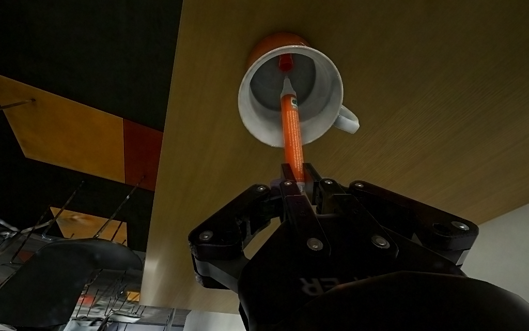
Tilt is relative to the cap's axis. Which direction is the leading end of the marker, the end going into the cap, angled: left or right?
left

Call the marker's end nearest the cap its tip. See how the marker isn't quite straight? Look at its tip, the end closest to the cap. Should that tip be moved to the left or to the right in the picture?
Right

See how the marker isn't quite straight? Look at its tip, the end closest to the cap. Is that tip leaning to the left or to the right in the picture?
Left

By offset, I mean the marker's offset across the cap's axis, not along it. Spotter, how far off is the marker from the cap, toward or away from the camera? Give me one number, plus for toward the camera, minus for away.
-6.5 mm

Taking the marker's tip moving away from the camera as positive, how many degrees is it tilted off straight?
10°
